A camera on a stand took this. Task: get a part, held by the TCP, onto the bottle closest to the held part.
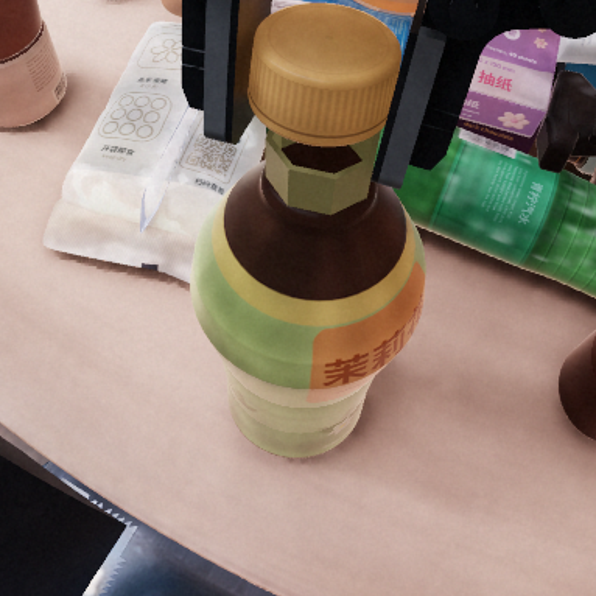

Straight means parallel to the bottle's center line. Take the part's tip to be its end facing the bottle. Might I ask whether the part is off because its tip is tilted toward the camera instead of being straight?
Yes
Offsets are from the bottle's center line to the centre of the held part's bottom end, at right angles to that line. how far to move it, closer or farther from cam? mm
closer, 3.5 mm
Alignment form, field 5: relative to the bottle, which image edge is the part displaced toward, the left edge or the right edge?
Left edge
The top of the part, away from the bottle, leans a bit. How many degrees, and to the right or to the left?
2° to the right
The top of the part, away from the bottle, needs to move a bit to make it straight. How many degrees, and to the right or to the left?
2° to the left
